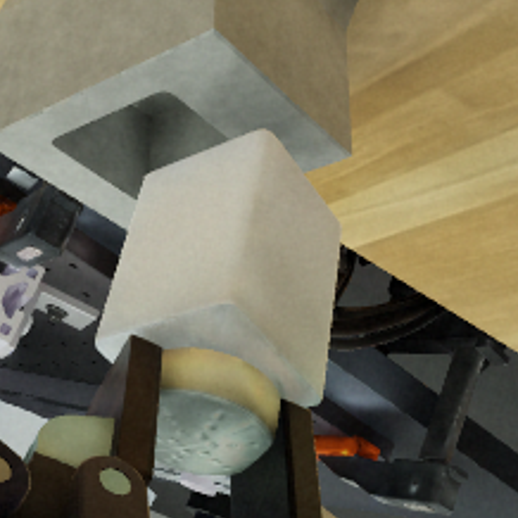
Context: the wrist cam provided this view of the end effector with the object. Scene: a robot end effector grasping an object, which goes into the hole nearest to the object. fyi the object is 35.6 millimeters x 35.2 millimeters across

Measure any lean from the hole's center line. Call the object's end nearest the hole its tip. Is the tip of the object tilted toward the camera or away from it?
away

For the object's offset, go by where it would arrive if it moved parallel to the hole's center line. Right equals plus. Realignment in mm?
-22.1 mm

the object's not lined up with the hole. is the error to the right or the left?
to the right

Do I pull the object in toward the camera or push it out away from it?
Push it out away from the camera, 8.8 mm.

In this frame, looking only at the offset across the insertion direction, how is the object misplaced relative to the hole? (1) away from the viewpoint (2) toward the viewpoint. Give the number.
2

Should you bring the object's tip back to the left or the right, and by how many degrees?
The left, 9°

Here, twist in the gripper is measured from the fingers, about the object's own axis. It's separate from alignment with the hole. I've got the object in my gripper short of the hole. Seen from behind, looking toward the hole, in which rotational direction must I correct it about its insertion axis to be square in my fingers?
Counter-clockwise

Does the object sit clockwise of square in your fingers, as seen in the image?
Yes

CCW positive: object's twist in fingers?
-30°
